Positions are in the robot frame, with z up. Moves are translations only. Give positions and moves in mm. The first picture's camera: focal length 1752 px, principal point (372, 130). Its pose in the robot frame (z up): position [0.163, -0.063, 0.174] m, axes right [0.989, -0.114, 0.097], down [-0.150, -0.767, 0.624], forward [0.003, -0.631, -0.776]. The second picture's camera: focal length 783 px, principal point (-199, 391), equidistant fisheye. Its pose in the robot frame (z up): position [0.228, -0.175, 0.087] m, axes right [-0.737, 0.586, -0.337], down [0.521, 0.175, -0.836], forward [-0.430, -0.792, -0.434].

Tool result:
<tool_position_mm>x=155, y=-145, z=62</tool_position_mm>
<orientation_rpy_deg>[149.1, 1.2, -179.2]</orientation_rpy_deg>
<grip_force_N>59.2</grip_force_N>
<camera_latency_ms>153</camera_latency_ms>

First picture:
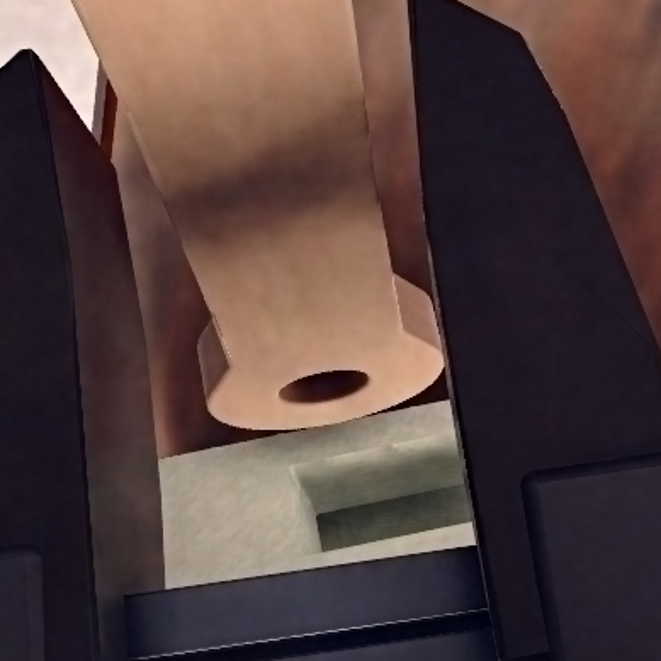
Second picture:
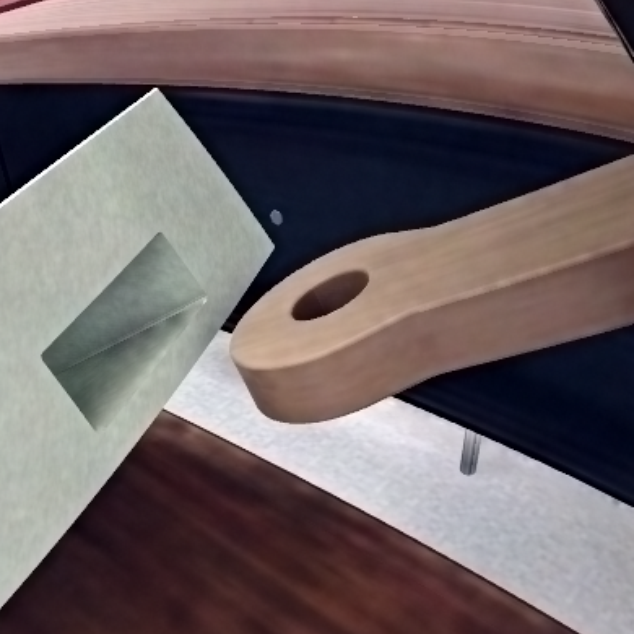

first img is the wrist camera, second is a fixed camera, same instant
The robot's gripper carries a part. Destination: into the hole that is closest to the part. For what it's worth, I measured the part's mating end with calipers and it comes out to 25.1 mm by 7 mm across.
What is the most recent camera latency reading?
153 ms
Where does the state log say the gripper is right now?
x=155, y=-145, z=62
